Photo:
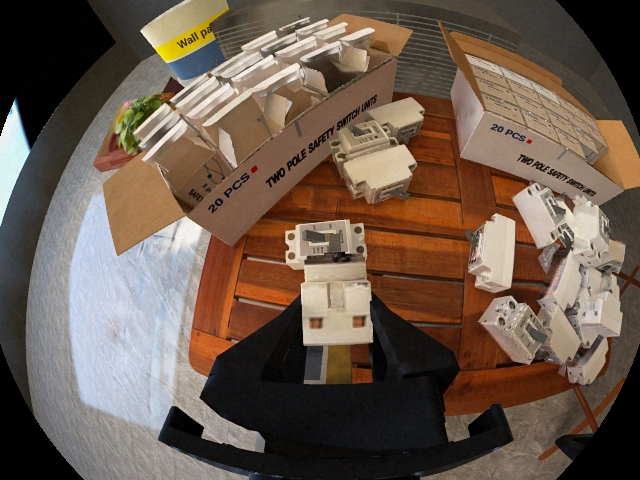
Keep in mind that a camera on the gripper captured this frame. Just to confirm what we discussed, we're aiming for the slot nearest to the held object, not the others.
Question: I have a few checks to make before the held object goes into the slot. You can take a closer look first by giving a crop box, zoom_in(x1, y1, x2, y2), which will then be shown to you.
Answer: zoom_in(210, 180, 480, 450)
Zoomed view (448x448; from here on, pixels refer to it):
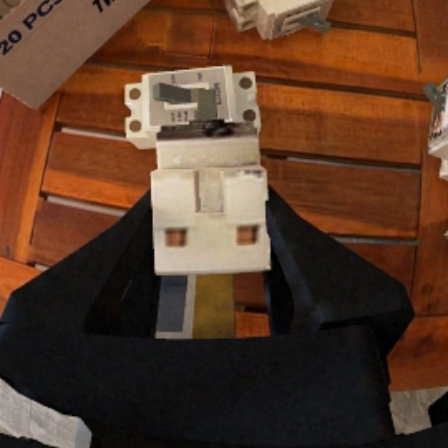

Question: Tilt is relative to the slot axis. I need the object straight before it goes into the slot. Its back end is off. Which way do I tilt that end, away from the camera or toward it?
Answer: Toward the camera.

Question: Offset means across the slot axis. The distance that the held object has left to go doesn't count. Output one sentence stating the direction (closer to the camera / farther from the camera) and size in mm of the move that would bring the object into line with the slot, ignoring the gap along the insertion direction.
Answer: Move it 10.8 mm farther from the camera.

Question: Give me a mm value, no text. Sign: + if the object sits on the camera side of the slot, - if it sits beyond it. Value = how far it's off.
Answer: 10.8

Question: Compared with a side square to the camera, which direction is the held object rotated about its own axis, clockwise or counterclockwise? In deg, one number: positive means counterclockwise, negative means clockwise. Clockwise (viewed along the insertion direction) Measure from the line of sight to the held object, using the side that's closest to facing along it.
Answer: -1.3

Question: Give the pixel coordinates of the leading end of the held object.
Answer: (214, 242)

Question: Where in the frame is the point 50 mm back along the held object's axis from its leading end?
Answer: (208, 121)

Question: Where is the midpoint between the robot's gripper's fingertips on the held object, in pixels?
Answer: (210, 196)

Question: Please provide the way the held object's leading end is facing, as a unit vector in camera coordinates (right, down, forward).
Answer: [0.06, 0.99, -0.11]

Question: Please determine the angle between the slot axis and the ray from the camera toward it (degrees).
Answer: 58.0°

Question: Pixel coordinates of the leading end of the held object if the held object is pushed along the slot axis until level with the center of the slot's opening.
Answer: (215, 283)
